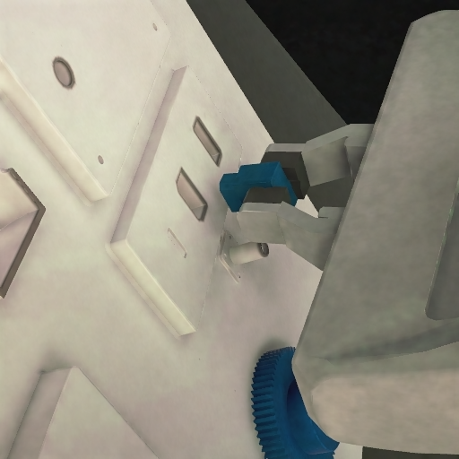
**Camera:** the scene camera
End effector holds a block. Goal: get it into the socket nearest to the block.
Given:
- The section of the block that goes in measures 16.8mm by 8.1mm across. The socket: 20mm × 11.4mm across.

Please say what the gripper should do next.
Tilt the block's back end 11.5° toward the top of the picture and 6.1° to the far side, pivoting on its leading end. Move the block 4.2 mm toward the top of the picture and 11.0 mm to the near side. Then slide it straight in.

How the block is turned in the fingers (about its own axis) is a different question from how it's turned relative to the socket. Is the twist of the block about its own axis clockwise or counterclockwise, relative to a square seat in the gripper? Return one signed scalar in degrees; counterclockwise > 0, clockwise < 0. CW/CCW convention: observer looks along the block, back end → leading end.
0.0
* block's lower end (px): x=228, y=194
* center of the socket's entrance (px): x=191, y=196
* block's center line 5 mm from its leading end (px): x=239, y=193
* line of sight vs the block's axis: 59.4°
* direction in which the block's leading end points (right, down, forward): [-0.86, 0.06, 0.51]
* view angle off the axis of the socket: 62.7°
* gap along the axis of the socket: 10.9 mm
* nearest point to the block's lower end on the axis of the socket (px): x=214, y=188
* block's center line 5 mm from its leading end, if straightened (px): x=239, y=191
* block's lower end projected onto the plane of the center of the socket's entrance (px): x=206, y=202
